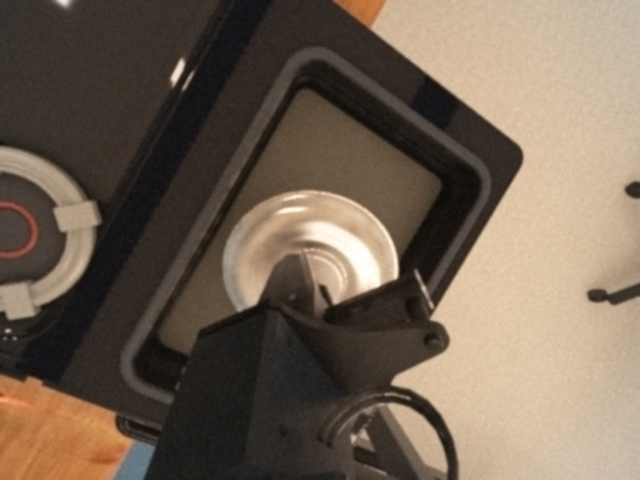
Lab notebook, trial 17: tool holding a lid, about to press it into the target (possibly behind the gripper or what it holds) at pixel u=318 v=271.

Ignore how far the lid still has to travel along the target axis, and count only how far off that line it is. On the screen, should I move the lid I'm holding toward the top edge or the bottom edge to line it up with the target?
bottom
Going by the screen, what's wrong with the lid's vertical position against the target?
It's high
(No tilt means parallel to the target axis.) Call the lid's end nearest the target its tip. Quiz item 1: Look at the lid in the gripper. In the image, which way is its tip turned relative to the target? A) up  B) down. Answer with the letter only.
A
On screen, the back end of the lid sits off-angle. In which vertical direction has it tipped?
Down
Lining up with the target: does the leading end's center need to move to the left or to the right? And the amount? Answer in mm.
8 mm right
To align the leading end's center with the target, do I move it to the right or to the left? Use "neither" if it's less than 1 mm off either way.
right
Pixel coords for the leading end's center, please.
[310, 274]
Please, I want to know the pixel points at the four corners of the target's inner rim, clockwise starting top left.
[307, 44], [493, 178], [326, 457], [119, 375]
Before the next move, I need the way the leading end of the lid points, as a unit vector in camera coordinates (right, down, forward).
[0.02, -0.40, 0.91]
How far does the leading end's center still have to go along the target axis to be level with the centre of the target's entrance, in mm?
20 mm
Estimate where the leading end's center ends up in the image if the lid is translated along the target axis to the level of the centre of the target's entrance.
[304, 266]
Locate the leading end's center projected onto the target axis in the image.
[325, 279]
